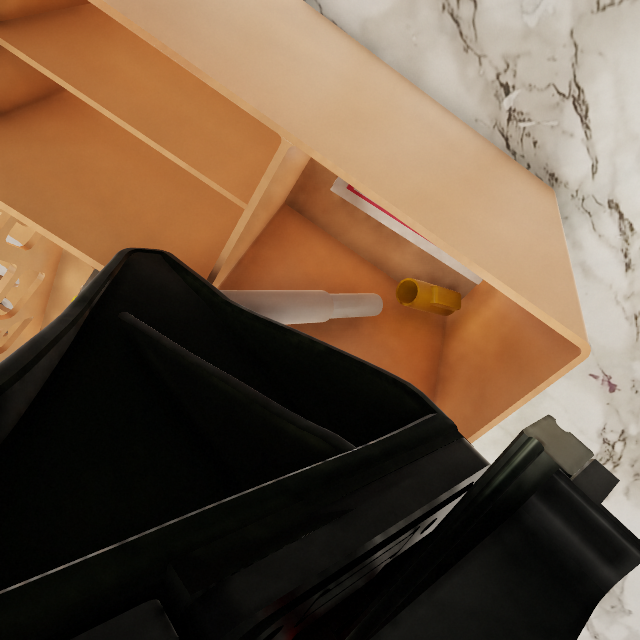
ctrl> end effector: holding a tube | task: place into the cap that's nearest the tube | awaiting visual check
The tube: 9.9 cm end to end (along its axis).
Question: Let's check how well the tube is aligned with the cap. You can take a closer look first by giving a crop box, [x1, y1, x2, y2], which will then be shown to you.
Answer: [310, 250, 470, 410]
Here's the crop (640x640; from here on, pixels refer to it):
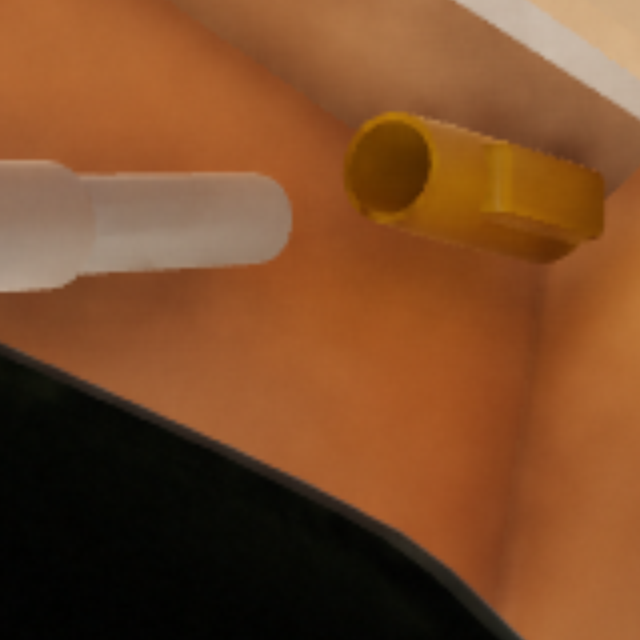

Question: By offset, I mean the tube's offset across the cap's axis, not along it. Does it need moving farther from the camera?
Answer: No.

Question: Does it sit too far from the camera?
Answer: Yes.

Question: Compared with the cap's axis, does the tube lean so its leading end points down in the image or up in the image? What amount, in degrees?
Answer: 9 degrees up

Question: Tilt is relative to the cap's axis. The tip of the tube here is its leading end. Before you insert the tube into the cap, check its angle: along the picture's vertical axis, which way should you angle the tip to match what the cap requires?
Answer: Down

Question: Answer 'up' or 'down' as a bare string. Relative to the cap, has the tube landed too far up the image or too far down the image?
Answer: down

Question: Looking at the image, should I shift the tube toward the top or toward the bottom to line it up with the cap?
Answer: Shift it toward the top of the image.

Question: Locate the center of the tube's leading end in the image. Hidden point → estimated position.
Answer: (255, 218)

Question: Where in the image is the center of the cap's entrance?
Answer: (389, 167)

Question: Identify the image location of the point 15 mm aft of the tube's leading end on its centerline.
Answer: (141, 222)

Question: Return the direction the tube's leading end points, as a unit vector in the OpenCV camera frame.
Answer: [0.68, -0.04, 0.74]

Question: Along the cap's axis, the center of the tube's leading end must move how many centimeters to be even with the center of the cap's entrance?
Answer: 1.25 cm

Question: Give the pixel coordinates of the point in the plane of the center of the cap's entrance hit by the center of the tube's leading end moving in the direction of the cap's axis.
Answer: (337, 237)
